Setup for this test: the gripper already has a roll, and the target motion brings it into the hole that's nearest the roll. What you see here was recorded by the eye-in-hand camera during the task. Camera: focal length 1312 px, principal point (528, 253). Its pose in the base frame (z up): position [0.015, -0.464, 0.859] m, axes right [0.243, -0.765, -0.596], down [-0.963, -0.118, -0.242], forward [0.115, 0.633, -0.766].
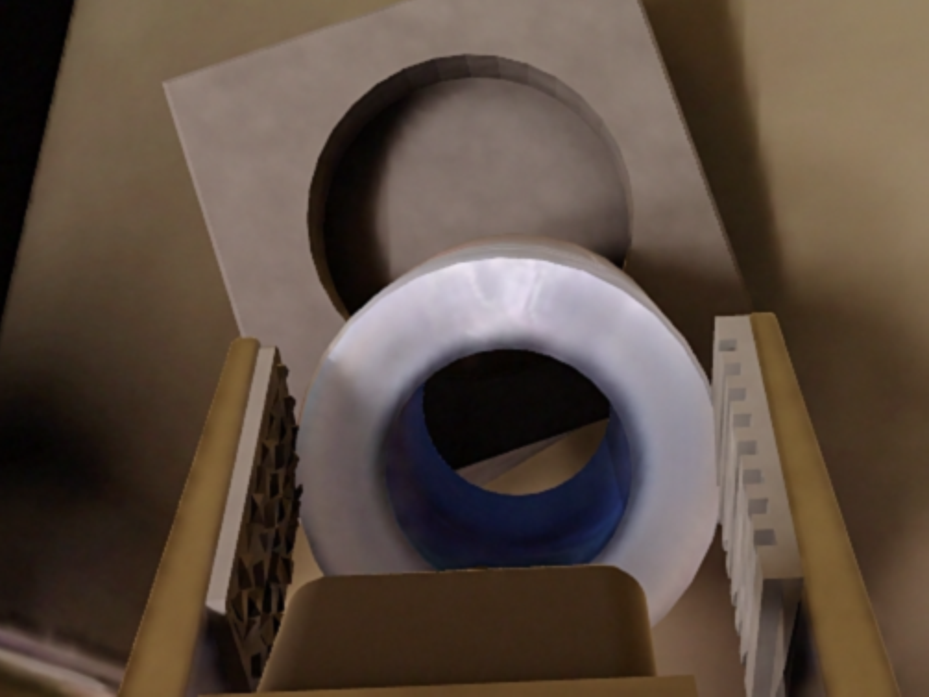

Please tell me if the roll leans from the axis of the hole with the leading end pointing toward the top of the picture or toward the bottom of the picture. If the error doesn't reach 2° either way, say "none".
up
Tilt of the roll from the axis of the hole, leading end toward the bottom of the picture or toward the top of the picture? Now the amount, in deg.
10° up
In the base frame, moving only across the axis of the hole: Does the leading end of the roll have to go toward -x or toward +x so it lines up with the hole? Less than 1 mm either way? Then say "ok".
+x
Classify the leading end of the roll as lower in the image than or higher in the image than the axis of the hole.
lower
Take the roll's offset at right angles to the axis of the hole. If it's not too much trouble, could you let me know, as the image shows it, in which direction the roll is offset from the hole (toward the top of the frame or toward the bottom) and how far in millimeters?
Toward the bottom of the frame, 32.5 mm
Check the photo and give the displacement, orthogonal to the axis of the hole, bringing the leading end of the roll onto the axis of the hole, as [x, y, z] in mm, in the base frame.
[29.5, 12.8, 9.5]
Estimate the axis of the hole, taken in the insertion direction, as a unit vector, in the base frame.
[0.00, 0.60, -0.80]
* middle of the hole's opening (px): (469, 213)
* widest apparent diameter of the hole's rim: 328 px
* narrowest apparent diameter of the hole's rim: 321 px
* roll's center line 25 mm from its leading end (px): (513, 429)
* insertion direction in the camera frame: [0.02, 0.12, 0.99]
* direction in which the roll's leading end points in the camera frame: [0.01, -0.05, 1.00]
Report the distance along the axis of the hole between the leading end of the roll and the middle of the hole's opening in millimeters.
Hard to tell from nearly end-on: about 0 to 23 mm. A side view would help.
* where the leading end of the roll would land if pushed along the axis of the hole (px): (517, 402)
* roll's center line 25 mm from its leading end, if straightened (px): (510, 399)
